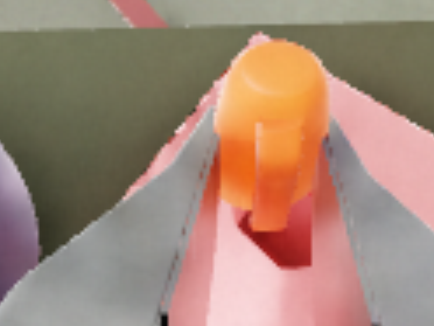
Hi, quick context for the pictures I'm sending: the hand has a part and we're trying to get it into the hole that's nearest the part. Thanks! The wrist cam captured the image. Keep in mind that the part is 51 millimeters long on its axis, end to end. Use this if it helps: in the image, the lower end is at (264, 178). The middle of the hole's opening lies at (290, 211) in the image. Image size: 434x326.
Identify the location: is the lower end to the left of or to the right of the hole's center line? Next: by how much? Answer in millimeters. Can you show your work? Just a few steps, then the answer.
Lower end at (264, 178), hole at (290, 211)
Gap along the axis ≈ 6.8 mm
Pushed straight in, it lands at (265, 190)
Its miss has a component of 24.3 px left
Scale that way ≈ 4.62 px/mm
Offset = 24.3 / 4.62 = 5.3 mm
=> 5.3 mm left
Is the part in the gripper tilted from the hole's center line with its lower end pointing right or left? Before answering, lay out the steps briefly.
Lower end at (264, 178)
50 mm back along its center line: (280, 72)
If it were straight, that would be at (254, 63)
The difference has a component of 25.2 px right
At about 6.2 px/mm, that's 25.2 / 6.2 = 4.1 mm
Its back end leans asin(4.1 / 50) = 5° that way, so its lower end points left
=> Left
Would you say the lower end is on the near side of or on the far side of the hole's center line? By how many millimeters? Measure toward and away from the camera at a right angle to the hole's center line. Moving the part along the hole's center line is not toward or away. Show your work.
Lower end at (264, 178), hole at (290, 211)
Gap along the axis ≈ 6.8 mm
Pushed straight in, it lands at (265, 190)
Its miss has a component of 22.1 px to the far side
Scale that way ≈ 4.37 px/mm
Offset = 22.1 / 4.37 = 5.1 mm
=> 5.1 mm to the far side
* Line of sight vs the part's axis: 20°
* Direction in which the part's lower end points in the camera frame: [-0.07, 0.43, 0.90]
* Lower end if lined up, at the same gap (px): (290, 200)
